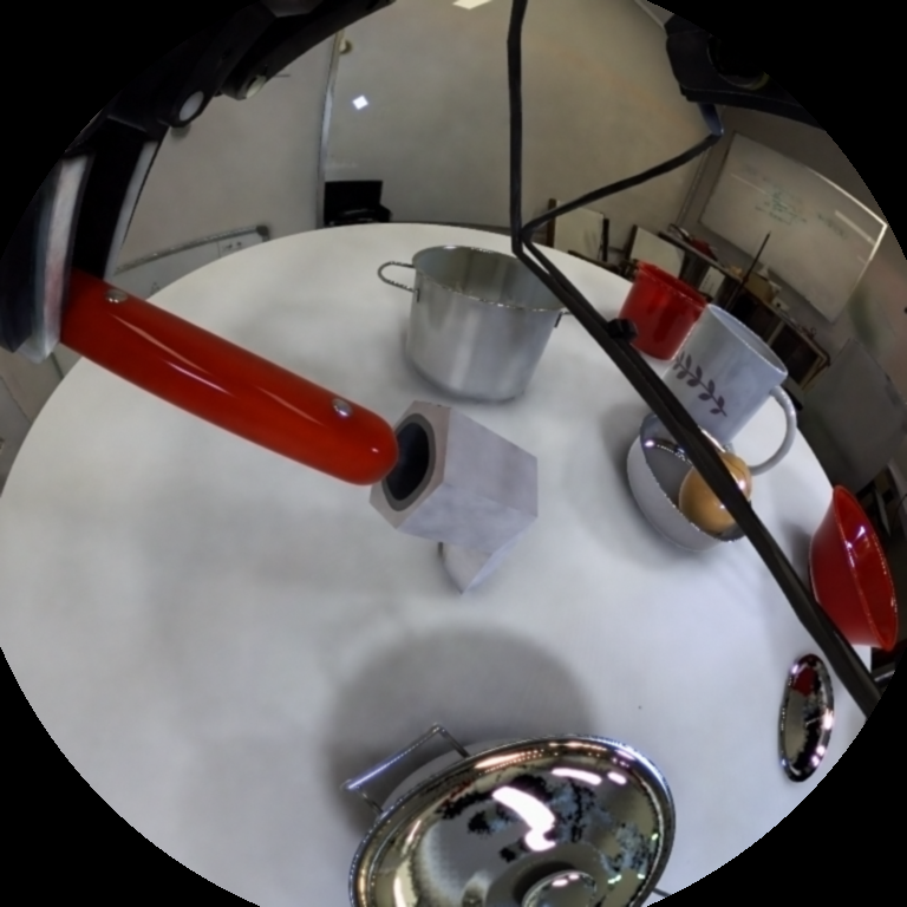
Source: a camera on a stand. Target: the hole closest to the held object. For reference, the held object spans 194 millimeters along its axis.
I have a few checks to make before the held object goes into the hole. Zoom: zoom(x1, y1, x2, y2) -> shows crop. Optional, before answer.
zoom(100, 230, 490, 620)
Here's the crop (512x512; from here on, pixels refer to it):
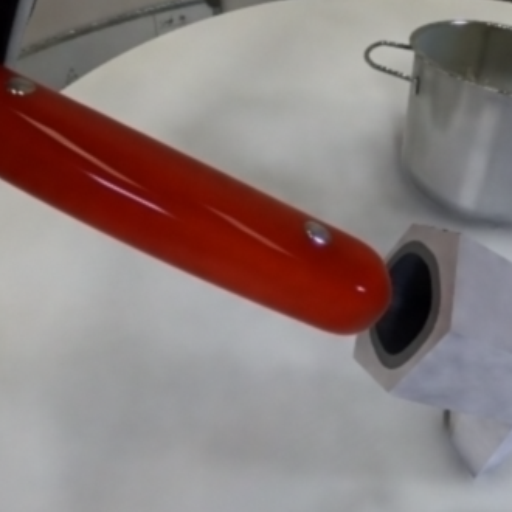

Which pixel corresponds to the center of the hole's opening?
(400, 301)

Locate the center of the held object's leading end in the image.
(383, 301)

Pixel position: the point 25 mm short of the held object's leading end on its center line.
(249, 243)

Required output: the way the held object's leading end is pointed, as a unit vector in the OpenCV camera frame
[0.72, 0.35, 0.60]

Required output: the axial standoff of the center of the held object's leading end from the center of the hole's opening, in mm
5.2

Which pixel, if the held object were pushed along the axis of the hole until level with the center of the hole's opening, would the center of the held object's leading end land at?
(407, 311)

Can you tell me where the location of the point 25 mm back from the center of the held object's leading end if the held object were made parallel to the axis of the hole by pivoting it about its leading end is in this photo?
(248, 245)

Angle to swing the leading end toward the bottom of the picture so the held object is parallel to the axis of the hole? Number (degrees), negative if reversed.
-1

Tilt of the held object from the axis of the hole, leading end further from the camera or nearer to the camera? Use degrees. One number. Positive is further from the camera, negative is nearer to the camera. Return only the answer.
-1

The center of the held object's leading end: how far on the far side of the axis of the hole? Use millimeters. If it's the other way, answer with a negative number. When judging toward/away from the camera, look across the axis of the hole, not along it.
-3.6

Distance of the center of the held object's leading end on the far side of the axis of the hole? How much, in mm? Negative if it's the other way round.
-3.6
